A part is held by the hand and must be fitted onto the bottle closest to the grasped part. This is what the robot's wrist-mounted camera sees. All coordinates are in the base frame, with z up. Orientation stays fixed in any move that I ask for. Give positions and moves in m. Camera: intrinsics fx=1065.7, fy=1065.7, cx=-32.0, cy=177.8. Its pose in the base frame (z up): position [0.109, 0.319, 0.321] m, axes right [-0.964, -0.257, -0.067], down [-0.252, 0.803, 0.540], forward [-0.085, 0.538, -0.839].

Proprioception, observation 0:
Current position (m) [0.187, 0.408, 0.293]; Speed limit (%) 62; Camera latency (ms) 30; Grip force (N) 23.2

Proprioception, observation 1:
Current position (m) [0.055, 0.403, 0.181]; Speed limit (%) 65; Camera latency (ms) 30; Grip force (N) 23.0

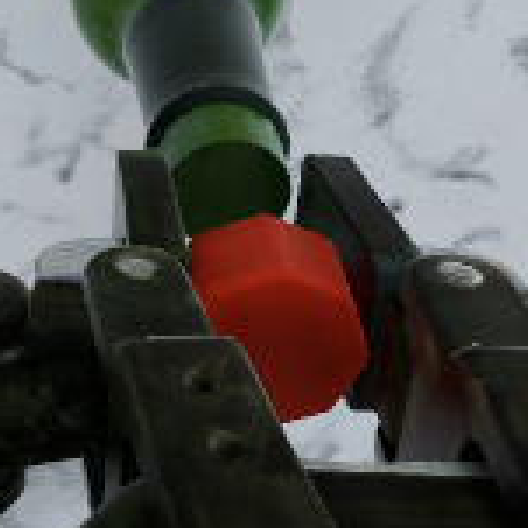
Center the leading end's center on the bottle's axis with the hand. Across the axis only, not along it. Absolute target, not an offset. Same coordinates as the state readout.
[0.054, 0.405, 0.181]
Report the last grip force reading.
23.0 N
